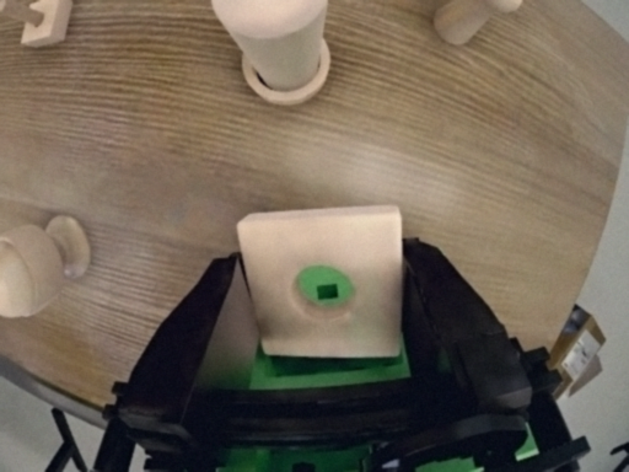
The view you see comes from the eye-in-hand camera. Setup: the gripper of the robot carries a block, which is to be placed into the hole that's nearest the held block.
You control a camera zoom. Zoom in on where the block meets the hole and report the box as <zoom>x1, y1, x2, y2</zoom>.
<zoom>190, 170, 480, 460</zoom>
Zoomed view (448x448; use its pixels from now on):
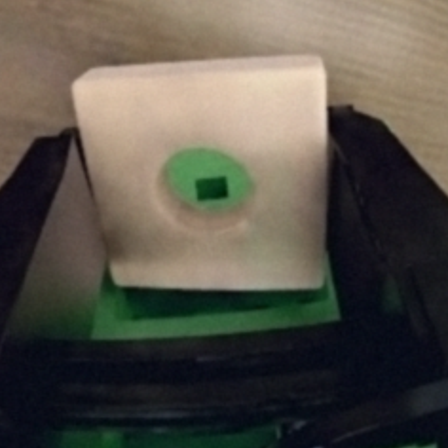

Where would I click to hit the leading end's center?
[218, 277]

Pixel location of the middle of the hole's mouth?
[219, 290]

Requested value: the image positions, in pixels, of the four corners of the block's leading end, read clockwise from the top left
[125, 260], [322, 261], [324, 291], [112, 287]

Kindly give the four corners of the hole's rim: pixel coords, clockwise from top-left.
[116, 277], [319, 256], [330, 299], [112, 320]

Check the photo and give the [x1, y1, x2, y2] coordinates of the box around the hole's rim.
[112, 256, 330, 320]

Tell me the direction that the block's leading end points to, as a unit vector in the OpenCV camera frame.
[0.12, 0.94, 0.31]

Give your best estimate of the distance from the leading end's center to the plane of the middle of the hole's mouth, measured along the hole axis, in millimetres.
4

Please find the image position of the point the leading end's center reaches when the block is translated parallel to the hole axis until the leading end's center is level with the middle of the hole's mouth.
[219, 289]

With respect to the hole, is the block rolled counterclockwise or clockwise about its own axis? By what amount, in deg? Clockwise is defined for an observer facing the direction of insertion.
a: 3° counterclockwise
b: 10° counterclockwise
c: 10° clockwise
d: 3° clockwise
c

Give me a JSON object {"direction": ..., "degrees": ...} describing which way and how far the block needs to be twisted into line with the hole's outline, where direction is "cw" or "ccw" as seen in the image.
{"direction": "ccw", "degrees": 10}

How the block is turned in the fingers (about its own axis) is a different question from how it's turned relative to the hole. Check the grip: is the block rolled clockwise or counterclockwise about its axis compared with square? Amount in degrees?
10° clockwise

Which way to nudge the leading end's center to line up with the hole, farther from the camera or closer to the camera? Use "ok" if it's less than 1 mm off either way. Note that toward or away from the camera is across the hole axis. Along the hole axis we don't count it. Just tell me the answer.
ok

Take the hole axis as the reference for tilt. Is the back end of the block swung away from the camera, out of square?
Yes

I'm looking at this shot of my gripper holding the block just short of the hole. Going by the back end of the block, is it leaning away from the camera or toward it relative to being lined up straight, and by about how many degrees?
Away from the camera, 14°

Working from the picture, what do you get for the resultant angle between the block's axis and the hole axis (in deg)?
14
